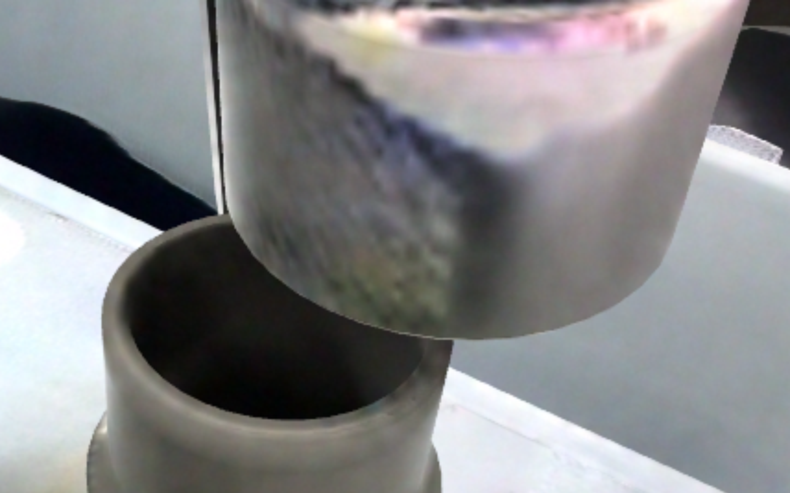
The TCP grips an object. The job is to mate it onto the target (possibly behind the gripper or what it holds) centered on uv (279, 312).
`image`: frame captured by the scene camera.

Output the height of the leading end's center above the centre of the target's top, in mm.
21 mm

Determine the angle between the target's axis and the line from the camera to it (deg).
50 degrees

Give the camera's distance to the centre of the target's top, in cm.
16.8 cm

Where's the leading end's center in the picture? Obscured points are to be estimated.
(446, 188)

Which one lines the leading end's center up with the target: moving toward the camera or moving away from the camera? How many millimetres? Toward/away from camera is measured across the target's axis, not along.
Toward, 8 mm

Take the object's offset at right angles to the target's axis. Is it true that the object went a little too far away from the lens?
Yes

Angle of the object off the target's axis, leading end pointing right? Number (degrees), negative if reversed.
4

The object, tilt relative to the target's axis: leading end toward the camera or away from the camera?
Away

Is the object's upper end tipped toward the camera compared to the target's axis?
Yes

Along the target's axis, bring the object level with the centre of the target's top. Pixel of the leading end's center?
(422, 302)

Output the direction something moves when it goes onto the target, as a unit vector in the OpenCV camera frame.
[-0.08, 0.73, 0.68]

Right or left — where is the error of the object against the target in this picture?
Right

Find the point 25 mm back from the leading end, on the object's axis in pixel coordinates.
(466, 28)
